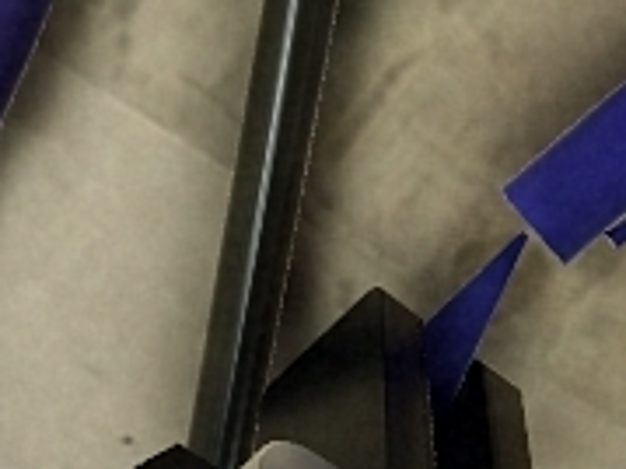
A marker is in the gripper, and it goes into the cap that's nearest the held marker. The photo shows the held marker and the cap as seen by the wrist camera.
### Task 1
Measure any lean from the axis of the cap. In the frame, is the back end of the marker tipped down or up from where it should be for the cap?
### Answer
down
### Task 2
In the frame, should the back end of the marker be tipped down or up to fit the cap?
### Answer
up
